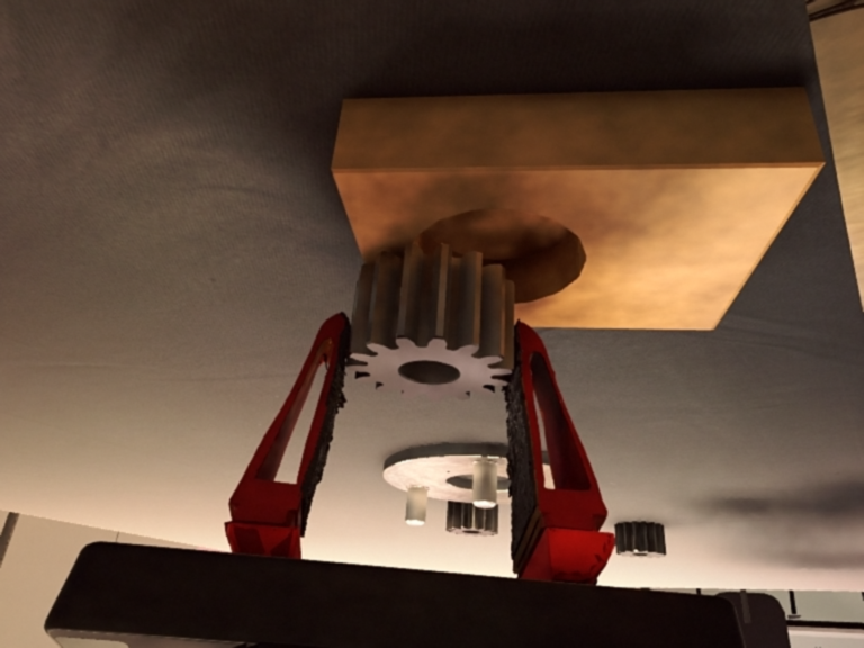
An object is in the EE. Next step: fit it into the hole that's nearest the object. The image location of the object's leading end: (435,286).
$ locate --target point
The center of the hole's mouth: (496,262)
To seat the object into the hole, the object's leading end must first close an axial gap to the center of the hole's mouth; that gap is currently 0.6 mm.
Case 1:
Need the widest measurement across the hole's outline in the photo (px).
176 px
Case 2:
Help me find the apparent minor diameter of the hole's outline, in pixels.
95 px
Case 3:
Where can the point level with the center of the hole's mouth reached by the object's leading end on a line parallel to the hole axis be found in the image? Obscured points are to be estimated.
(435,284)
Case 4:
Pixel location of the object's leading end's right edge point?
(514,289)
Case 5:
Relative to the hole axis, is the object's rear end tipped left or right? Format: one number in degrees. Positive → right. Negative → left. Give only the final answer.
0
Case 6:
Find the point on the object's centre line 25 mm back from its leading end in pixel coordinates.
(429,371)
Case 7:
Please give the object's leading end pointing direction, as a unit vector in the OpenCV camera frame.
[0.06, -0.89, 0.45]
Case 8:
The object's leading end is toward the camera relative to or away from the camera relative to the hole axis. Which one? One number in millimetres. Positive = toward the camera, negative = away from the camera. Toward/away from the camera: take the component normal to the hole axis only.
-12.2
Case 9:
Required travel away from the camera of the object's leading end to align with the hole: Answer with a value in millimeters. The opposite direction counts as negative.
-12.2
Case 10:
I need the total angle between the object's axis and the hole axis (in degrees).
0 deg
